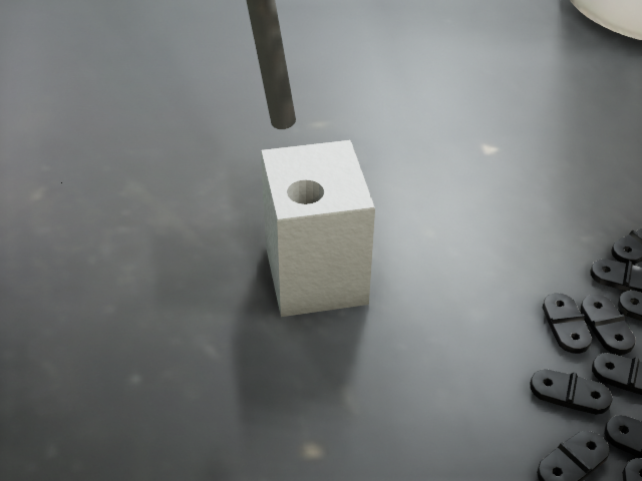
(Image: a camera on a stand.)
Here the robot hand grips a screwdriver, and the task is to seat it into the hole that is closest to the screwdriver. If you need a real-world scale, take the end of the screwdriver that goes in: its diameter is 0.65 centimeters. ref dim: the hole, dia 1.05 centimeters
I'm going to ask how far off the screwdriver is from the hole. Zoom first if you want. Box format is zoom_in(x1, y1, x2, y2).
zoom_in(190, 50, 460, 320)
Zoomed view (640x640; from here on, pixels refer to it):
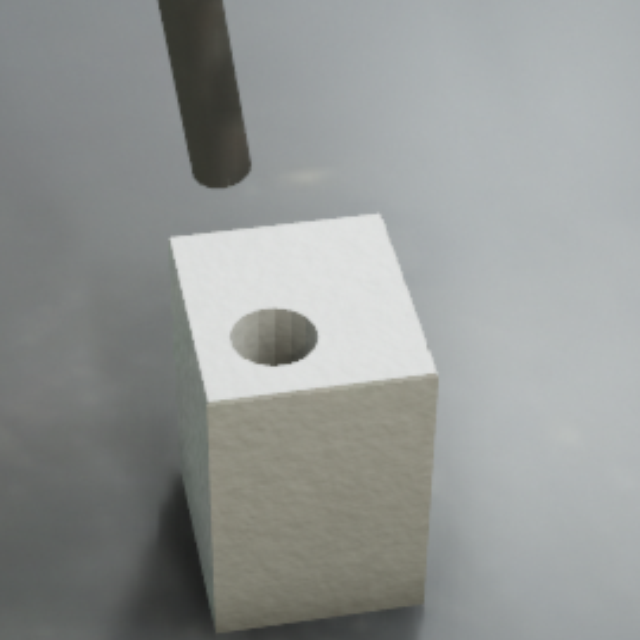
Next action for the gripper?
Tilt the screwdriver's top 7° right and 3° to the far side, pivoting on its lower end. Move the screwdriver 6 mm right and 4 mm to the far side. Then push it straight in.
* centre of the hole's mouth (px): [274, 336]
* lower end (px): [222, 172]
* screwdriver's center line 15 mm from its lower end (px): [201, 62]
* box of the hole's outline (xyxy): [229, 307, 318, 366]
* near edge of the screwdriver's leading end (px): [222, 192]
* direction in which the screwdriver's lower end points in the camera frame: [0.11, 0.67, 0.73]
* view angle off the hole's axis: 49°
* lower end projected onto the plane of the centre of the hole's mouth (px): [227, 357]
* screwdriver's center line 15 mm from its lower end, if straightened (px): [219, 55]
